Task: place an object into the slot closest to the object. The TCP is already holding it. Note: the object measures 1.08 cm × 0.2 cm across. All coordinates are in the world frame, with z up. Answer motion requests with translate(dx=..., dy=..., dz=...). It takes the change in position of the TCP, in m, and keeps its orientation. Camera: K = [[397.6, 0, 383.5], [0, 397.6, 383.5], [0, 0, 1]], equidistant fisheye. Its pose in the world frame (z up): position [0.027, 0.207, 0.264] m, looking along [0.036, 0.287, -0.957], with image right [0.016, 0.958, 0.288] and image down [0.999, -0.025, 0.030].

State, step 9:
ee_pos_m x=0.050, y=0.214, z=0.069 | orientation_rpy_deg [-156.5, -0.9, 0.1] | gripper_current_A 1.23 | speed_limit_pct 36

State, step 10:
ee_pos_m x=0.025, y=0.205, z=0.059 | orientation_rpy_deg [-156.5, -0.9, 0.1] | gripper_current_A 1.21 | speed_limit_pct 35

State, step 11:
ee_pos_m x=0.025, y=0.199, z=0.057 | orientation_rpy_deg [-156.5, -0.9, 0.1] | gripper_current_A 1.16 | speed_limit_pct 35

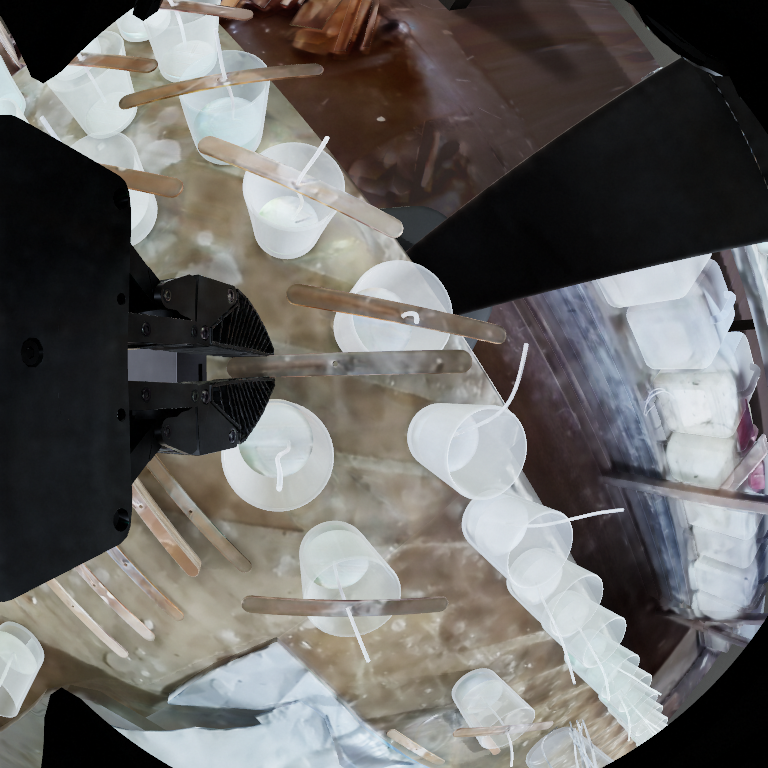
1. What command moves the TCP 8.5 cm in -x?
translate(dx=-0.085, dy=0.000, dz=0.000)
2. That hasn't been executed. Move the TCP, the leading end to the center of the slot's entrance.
translate(dx=0.003, dy=-0.015, dz=-0.007)
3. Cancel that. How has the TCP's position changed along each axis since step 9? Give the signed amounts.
x=-0.025, y=-0.015, z=-0.012
